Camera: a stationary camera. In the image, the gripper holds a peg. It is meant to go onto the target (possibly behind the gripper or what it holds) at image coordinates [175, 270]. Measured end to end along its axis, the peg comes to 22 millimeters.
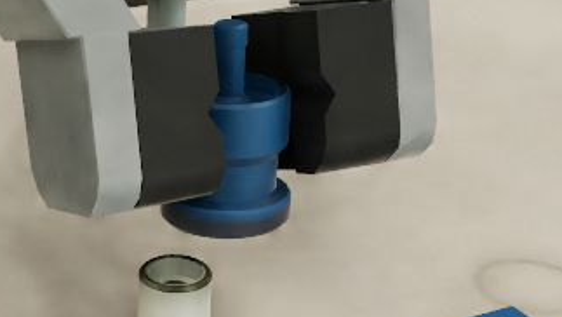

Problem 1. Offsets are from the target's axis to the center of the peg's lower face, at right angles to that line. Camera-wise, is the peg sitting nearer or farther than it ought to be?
farther

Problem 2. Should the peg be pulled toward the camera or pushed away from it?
pulled

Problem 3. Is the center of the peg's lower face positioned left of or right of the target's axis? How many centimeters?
Right, 0.53 cm

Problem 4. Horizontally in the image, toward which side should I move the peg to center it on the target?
The left.

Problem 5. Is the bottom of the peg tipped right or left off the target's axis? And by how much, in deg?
Right, 1 degree

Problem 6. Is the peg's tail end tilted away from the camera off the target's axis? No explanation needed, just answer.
Yes

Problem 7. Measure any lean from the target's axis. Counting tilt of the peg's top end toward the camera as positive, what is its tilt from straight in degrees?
-4°
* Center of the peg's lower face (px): (224, 215)
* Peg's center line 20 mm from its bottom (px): (229, 41)
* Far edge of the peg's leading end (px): (224, 191)
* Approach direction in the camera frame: [-0.01, 0.89, 0.45]
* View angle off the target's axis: 61 degrees
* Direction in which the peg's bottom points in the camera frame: [0.01, 0.92, 0.38]

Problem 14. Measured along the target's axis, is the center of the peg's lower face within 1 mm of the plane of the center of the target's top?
No
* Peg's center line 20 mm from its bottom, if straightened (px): (233, 44)
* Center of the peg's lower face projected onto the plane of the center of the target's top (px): (222, 266)
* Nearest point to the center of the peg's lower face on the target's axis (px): (177, 219)
